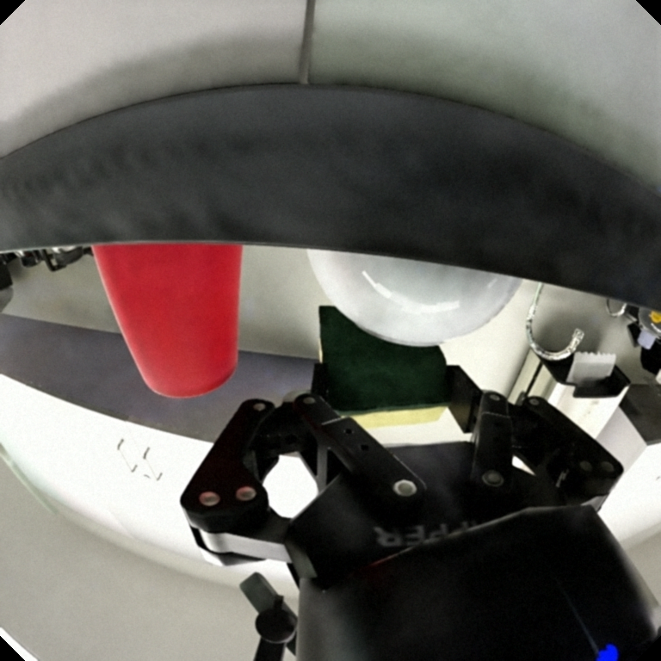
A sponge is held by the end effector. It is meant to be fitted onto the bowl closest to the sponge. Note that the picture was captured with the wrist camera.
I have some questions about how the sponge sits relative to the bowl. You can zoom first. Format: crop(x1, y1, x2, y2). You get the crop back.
crop(240, 180, 530, 470)
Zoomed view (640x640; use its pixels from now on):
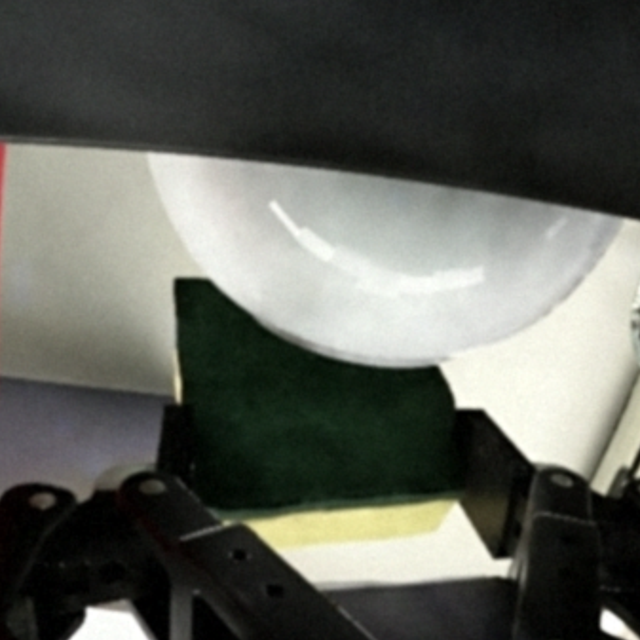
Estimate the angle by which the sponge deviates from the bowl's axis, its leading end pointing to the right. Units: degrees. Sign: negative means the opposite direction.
+2.8
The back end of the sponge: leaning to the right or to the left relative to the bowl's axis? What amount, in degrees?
2.8° left
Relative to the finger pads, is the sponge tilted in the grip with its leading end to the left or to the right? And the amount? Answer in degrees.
1.4° right
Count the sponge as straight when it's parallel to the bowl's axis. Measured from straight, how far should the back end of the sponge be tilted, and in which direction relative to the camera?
16.0°, toward the camera
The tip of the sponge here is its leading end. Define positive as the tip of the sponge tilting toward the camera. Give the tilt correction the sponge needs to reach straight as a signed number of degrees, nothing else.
-16.0
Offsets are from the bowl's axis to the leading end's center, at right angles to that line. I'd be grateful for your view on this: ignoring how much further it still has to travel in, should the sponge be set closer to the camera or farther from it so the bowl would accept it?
farther
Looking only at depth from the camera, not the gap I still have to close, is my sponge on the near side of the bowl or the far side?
It's on the near side.
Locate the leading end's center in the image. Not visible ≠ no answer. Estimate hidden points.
(316, 370)
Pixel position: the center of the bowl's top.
(360, 300)
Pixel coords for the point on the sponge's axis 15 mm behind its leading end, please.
(307, 406)
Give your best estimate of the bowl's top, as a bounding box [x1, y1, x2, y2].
[238, 251, 478, 366]
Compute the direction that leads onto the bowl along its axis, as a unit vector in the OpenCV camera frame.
[0.07, -0.87, -0.49]
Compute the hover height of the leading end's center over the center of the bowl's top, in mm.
18.7
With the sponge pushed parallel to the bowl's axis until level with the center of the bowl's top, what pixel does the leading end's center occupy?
(328, 306)
